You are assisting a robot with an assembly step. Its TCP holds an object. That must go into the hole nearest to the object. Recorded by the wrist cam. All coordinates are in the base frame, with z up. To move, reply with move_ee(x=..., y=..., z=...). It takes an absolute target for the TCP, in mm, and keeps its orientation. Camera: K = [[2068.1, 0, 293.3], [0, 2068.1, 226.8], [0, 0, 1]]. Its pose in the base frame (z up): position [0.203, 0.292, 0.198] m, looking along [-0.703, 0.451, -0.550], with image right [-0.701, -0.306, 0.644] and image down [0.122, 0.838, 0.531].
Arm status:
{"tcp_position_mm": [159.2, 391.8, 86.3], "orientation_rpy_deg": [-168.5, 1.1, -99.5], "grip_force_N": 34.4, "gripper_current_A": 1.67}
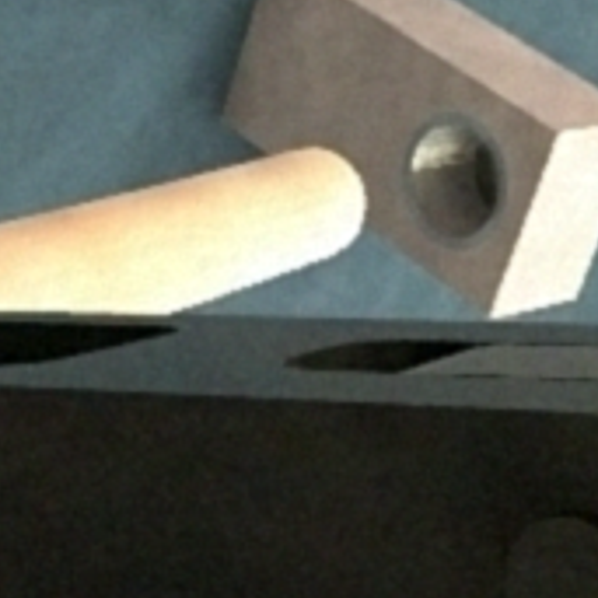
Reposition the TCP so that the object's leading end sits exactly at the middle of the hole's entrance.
move_ee(x=126.9, y=394.9, z=83.1)
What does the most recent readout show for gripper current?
1.67 A
